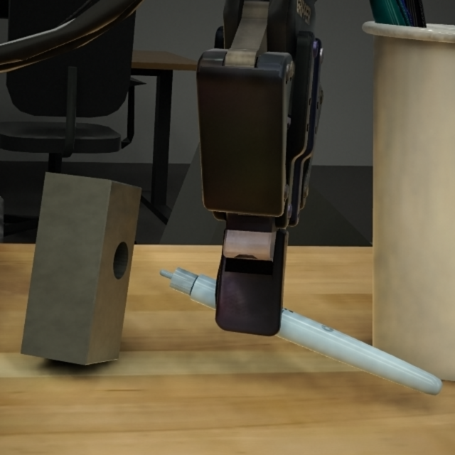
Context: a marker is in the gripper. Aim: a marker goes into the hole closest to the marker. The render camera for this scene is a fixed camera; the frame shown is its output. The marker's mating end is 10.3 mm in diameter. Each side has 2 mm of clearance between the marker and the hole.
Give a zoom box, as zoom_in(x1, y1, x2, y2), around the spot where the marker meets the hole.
zoom_in(110, 200, 280, 370)
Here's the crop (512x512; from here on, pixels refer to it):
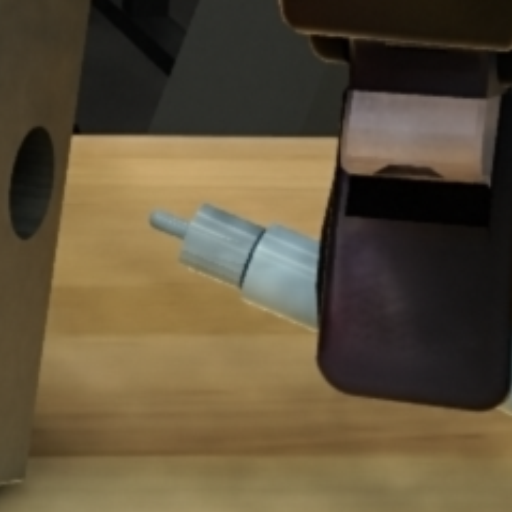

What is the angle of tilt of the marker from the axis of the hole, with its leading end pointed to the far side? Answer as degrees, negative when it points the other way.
-7.1

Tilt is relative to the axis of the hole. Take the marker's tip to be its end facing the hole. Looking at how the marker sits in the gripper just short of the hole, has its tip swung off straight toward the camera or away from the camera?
Its tip has swung 7.1° toward the camera.

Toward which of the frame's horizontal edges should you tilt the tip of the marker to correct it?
Toward the bottom edge

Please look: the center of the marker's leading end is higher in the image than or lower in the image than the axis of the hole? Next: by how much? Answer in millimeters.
lower, 2 mm

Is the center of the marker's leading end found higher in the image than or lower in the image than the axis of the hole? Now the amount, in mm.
lower, 2 mm

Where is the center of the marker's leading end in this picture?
(149, 216)

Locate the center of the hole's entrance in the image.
(32, 182)

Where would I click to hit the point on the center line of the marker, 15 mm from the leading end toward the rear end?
(259, 262)

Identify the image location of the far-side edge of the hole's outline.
(52, 186)

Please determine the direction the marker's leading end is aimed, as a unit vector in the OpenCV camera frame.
[-0.91, -0.37, 0.17]

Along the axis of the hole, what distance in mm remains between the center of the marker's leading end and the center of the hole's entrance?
16 mm

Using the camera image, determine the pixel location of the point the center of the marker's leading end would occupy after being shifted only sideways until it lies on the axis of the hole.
(151, 200)

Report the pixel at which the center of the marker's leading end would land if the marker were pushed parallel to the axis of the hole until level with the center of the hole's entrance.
(30, 198)
